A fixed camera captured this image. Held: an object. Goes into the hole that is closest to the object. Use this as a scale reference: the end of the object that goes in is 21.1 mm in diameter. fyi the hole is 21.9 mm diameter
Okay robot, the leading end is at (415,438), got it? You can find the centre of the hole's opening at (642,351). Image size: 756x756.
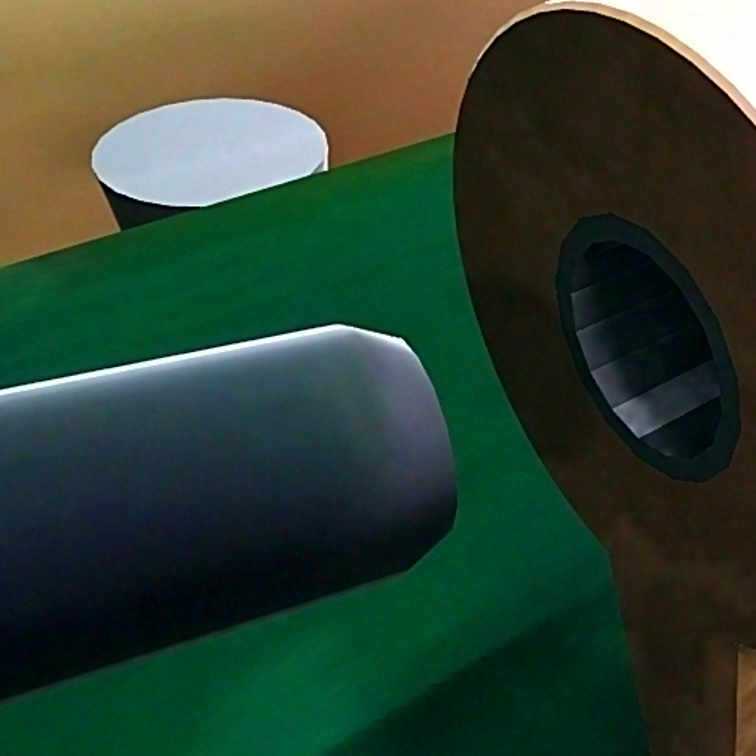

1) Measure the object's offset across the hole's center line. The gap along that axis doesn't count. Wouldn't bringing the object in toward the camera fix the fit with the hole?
Yes
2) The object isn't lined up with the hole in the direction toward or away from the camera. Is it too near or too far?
Too far
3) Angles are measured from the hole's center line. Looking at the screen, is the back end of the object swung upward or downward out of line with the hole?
upward
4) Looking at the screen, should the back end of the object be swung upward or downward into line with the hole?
downward
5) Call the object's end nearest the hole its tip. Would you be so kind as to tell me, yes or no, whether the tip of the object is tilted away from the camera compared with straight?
No
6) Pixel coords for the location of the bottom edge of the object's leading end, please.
(446,546)
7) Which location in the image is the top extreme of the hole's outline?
(590,244)
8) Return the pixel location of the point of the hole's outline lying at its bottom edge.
(694,458)
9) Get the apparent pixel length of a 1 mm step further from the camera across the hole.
5.4
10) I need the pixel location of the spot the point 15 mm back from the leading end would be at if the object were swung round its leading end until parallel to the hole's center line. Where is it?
(239,520)
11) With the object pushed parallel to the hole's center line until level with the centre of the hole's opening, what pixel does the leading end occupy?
(620,343)
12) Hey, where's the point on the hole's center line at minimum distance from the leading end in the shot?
(436,450)
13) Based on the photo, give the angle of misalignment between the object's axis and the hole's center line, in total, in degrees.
11.1 degrees
